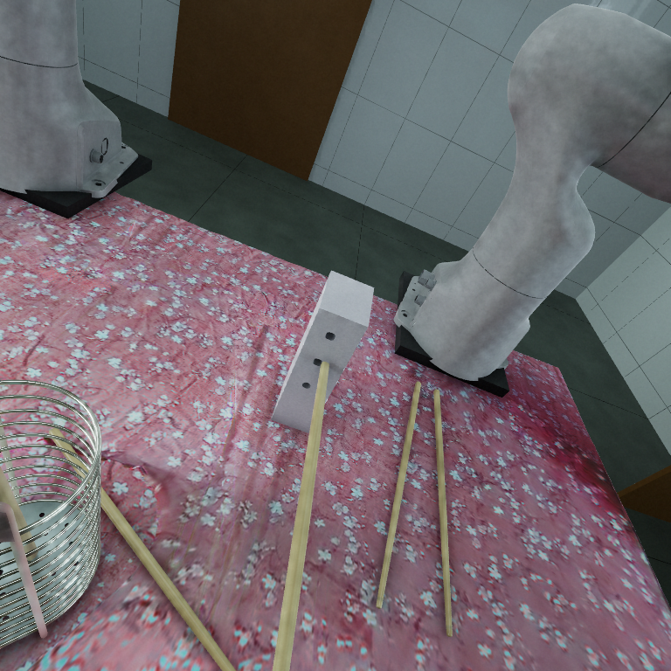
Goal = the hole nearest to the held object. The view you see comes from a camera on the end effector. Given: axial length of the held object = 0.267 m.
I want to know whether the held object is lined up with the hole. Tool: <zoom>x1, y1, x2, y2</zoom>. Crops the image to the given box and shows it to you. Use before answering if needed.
<zoom>260, 320, 360, 420</zoom>
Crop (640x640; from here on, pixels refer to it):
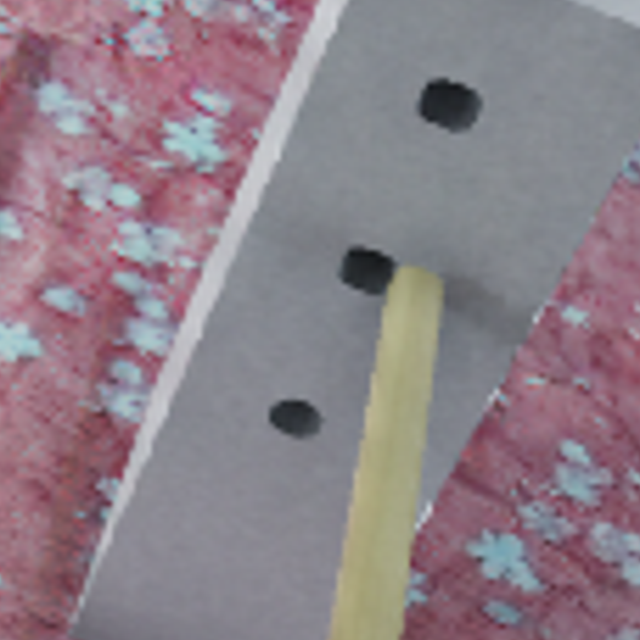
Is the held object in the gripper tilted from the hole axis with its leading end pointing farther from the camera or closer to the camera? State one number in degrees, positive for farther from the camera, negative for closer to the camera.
16
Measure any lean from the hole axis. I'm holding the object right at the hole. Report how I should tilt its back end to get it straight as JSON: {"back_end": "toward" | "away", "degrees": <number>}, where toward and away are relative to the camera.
{"back_end": "away", "degrees": 16}
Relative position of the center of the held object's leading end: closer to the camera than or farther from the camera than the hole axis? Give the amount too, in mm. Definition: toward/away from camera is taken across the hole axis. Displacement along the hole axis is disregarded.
3.5 mm closer
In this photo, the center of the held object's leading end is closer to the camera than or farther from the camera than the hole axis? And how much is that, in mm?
3.5 mm closer
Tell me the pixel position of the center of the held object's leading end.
(416, 281)
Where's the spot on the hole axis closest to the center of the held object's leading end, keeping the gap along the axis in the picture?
(363, 287)
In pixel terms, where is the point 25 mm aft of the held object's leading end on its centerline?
(402, 378)
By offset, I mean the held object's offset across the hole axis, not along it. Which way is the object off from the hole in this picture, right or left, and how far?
Right, 6.5 mm
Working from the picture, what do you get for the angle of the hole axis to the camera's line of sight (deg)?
44
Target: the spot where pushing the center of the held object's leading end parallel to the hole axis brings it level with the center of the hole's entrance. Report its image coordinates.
(420, 265)
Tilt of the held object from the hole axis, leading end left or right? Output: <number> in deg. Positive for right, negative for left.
-3
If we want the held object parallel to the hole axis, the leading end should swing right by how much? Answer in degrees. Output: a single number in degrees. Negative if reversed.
3
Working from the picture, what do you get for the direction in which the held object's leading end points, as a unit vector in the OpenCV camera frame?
[0.05, -0.41, 0.91]
